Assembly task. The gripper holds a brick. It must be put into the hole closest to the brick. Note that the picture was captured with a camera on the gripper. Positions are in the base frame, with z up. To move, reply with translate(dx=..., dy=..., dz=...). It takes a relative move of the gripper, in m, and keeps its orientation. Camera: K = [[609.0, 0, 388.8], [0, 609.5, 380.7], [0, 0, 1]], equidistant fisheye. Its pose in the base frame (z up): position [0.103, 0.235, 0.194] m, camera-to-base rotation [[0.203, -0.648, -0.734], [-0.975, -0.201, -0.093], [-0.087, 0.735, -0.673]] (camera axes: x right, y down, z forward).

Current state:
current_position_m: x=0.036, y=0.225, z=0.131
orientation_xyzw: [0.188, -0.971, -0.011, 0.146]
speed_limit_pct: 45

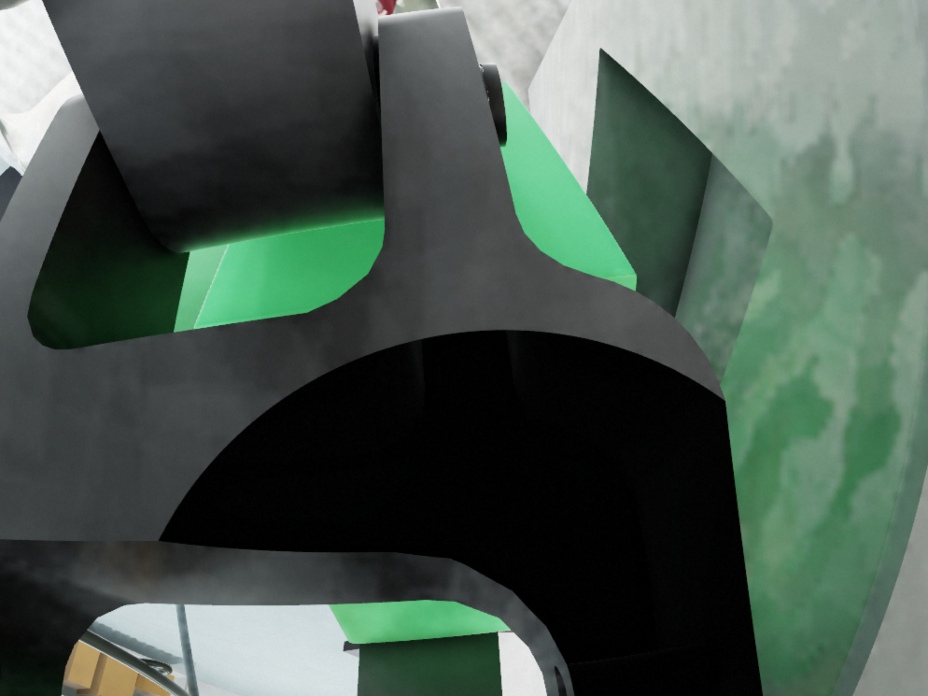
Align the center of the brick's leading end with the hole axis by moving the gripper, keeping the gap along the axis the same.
translate(dx=0.005, dy=0.001, dz=0.002)
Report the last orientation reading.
[0.188, -0.971, -0.011, 0.146]
